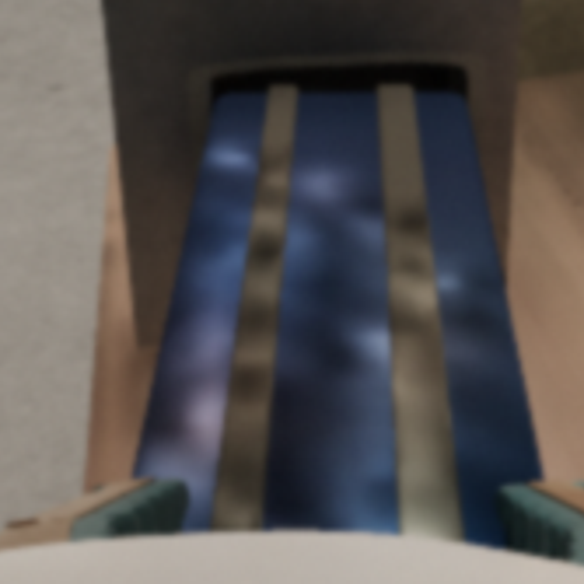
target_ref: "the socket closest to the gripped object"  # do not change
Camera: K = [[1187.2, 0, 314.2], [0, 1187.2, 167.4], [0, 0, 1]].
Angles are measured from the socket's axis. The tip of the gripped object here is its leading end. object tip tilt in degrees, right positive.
6.0
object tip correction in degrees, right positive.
-6.0
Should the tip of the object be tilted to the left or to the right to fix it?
The tip should be tilted to the left.
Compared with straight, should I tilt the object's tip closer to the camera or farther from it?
Farther from the camera.
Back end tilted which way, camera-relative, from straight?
Away from the camera.
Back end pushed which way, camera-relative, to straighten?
Toward the camera.
